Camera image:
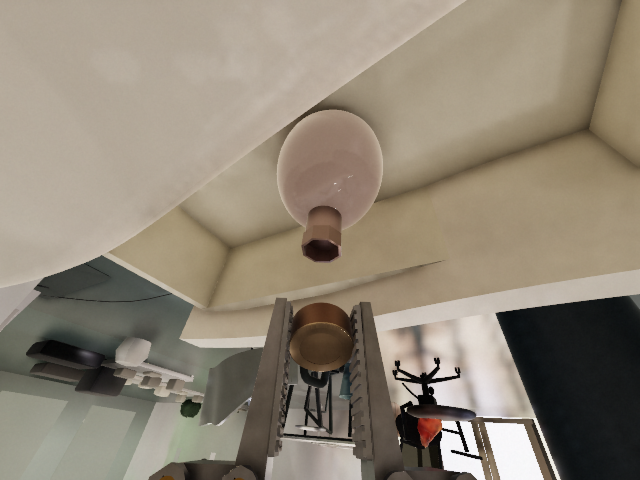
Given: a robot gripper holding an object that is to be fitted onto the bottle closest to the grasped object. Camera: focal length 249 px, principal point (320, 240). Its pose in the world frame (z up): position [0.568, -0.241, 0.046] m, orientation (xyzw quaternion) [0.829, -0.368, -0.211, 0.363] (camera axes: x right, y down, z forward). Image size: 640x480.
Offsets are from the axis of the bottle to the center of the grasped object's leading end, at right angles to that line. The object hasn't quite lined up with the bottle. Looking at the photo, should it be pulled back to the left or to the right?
It should be pulled back to the left.

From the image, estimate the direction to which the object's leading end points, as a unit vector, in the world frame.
[-0.38, -0.23, -0.89]

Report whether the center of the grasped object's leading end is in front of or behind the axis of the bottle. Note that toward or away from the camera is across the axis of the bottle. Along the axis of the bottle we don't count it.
Behind

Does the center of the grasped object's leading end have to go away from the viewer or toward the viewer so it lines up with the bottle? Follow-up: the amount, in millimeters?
8 mm toward

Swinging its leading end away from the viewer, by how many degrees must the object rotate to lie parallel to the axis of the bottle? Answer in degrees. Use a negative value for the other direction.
-26

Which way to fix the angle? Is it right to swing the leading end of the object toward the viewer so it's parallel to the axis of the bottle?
Yes

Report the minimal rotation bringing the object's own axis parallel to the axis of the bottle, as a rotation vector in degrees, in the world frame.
[13, -23, 0]

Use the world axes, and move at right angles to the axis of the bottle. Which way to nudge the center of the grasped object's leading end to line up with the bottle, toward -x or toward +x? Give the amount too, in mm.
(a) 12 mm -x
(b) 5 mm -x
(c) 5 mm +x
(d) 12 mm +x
c

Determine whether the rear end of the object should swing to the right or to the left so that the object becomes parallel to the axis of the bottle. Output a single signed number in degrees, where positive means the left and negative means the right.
3

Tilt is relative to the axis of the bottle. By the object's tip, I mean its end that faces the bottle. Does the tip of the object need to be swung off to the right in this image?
Yes.

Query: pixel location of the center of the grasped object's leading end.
(321, 325)

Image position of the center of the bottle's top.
(321, 251)

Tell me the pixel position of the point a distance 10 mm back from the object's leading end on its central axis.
(321, 341)

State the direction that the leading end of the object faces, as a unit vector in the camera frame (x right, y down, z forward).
[0.00, -0.40, 0.92]

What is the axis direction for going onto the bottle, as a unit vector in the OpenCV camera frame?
[0.08, -0.76, 0.65]

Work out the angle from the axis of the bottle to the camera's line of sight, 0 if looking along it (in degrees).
52

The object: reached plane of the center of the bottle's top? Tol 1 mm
No

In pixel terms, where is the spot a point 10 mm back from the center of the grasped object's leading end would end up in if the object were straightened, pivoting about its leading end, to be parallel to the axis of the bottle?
(319, 346)

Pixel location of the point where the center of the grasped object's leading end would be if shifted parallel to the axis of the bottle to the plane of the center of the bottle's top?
(326, 260)
